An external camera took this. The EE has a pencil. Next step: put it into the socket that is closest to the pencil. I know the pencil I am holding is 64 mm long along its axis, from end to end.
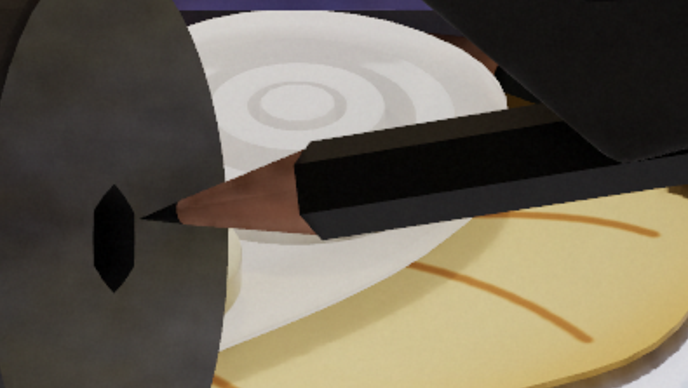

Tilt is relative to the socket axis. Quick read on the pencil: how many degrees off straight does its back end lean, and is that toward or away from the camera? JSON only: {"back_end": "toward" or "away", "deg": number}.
{"back_end": "toward", "deg": 3.7}
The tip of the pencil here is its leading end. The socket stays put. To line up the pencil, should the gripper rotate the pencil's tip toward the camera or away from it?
Rotate the tip 3.7° toward the camera.
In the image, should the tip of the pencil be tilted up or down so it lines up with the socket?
up
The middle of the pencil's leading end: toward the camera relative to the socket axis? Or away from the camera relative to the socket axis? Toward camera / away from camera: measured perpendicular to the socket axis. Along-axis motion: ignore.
toward
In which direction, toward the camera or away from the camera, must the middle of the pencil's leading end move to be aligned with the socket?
away
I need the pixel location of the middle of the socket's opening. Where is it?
[114, 238]
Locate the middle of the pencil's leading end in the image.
[138, 219]
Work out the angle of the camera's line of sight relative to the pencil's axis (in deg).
61.8
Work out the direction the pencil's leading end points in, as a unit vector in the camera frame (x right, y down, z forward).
[-0.90, 0.13, 0.43]
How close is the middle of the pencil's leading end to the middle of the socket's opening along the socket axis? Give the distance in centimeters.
0.27 cm
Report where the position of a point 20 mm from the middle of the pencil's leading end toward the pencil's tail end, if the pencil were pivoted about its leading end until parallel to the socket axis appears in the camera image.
[370, 217]
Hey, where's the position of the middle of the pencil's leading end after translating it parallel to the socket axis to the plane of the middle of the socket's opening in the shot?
[108, 219]
